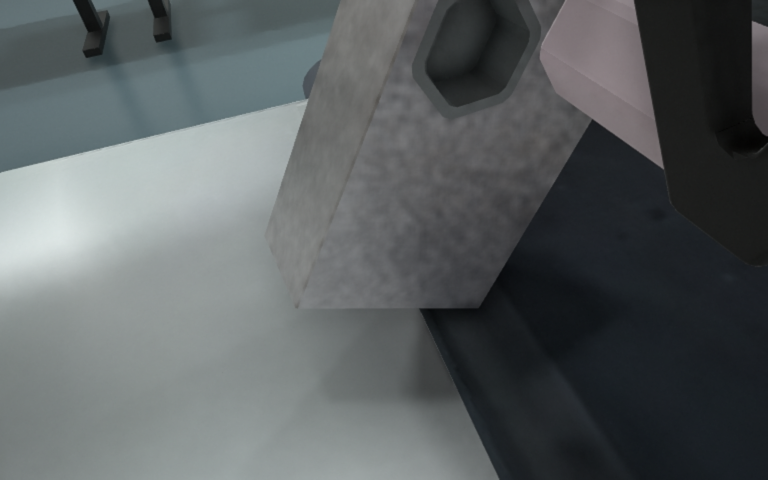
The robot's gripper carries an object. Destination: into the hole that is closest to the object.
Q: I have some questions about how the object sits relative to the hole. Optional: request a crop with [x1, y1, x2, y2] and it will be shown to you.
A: [380, 0, 720, 340]
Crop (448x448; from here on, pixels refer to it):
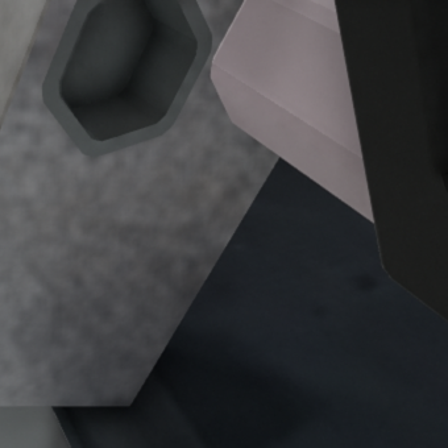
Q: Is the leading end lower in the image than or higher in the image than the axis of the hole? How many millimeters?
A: 12.5 mm higher
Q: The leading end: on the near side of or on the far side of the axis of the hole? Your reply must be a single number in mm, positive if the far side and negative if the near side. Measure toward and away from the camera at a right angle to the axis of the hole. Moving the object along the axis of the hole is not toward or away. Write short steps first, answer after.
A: Leading end at (273,44), hole at (129,67)
Gap along the axis ≈ 21.6 mm
Pushed straight in, it lands at (182,0)
Its miss has a component of 13.0 px to the far side
Scale that way ≈ 4.79 px/mm
Offset = 13.0 / 4.79 = 2.7 mm
Answer: 2.7
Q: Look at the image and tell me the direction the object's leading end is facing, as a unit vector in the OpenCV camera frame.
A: [-0.40, -0.62, 0.68]
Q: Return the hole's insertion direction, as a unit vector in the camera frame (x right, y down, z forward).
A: [-0.40, -0.59, 0.70]
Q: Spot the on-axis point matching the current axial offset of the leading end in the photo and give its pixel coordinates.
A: (209,120)
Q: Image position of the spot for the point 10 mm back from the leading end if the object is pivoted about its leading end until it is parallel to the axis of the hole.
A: (325,70)
